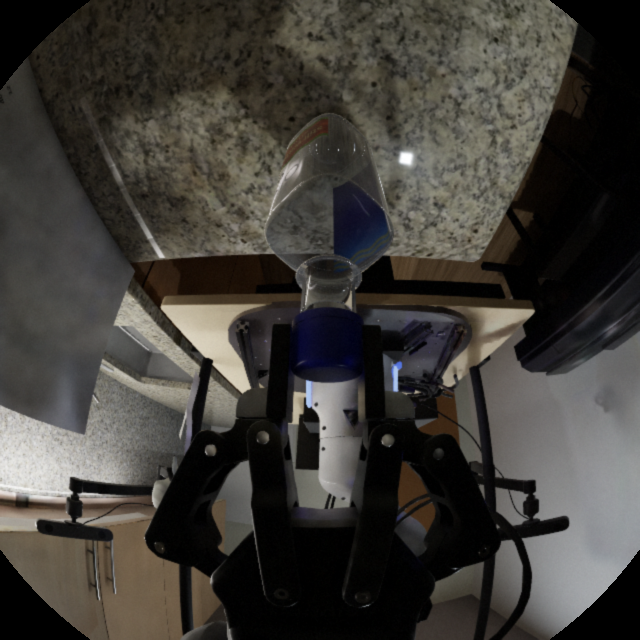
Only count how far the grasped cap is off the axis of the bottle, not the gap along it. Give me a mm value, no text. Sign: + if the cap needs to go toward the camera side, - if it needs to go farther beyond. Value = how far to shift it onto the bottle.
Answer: -3.4
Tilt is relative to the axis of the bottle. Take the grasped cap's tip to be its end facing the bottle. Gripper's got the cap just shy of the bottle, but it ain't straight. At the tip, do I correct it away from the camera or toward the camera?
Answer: Away
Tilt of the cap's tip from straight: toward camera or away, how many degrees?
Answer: Toward, 3°
